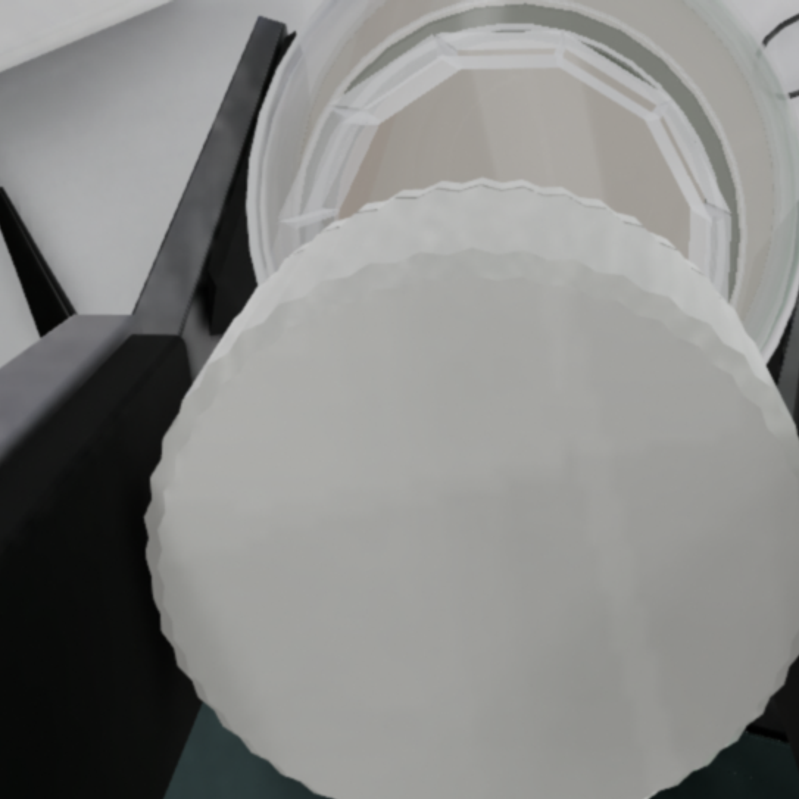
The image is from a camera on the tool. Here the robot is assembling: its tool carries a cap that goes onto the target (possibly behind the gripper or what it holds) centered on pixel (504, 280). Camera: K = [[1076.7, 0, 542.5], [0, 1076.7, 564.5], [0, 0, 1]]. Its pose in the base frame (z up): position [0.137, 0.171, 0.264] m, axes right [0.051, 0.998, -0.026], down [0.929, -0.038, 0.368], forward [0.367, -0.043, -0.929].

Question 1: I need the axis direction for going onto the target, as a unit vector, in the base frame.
[0.00, 0.00, -1.00]
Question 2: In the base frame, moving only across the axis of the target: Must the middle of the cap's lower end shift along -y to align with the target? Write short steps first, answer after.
Move right ≈ 0.6 mm, along [0.05, 1.00, 0.00]
Move down in the image ≈ -11.5 mm, along [1.00, -0.05, 0.00]
y: 0.6 × 1.0 + -11.5 × -0.05 = 1.2 mm
So: no
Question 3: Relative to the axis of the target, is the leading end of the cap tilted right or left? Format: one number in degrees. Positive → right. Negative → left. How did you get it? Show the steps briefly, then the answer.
Leading end at [493, 457]
10 mm back along its center line: [490, 524]
If it were straight, that would be at [482, 502]
The difference has a component of 7.3 px right
At about 15.94 px/mm, that's 7.3 / 15.94 = 0.5 mm
Its tail end leans asin(0.5 / 10) = 3° that way, so its leading end points left
So: -3
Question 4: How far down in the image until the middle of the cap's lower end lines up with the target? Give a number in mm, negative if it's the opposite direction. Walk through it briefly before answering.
Leading end at [493, 457], target at [504, 280]
Gap along the axis ≈ 6.0 mm
Pushed straight on, it lands at [498, 436]
Its miss has a component of 155.6 px down in the image
Scale that way ≈ 13.48 px/mm
Offset = 155.6 / 13.48 = 11.5 mm
So: -11.5
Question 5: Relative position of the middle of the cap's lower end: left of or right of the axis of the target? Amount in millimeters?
left, 0.6 mm
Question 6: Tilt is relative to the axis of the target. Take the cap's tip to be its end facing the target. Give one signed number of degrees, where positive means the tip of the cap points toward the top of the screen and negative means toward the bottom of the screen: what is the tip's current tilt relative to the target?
9
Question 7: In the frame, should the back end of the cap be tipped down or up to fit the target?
up
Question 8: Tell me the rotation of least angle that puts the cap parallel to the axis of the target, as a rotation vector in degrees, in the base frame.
[2, -9, 0]
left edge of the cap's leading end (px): [221, 461]
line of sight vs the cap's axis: 25°
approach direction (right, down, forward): [0.03, -0.37, 0.93]
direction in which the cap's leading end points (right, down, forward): [-0.02, -0.51, 0.86]
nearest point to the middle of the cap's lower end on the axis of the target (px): [499, 291]
